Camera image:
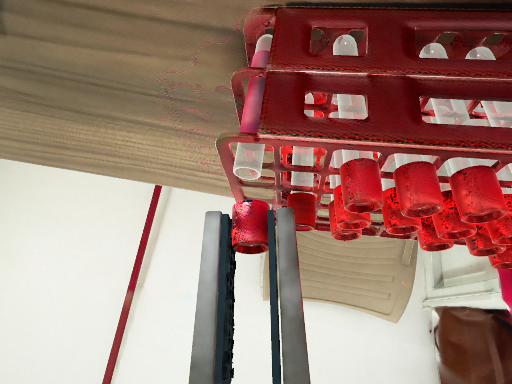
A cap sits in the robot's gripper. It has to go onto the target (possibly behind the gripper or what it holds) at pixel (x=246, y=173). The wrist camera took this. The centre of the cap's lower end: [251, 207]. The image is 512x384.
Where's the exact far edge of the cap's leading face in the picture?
[249, 215]

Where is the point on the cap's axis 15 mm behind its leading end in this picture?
[251, 245]

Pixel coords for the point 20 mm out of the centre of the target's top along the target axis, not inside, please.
[238, 221]

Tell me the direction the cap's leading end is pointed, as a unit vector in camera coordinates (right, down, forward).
[-0.01, -0.88, 0.47]

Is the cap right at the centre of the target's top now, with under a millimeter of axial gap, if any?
No

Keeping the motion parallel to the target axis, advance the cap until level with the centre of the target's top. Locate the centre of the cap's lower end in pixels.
[256, 175]

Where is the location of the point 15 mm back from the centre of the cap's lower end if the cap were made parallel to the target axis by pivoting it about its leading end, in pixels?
[245, 245]

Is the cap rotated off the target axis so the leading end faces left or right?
Left

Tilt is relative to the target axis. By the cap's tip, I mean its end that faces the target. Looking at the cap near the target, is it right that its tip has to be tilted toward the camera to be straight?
Yes

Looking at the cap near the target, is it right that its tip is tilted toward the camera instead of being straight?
No

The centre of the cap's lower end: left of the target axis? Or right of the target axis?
Right
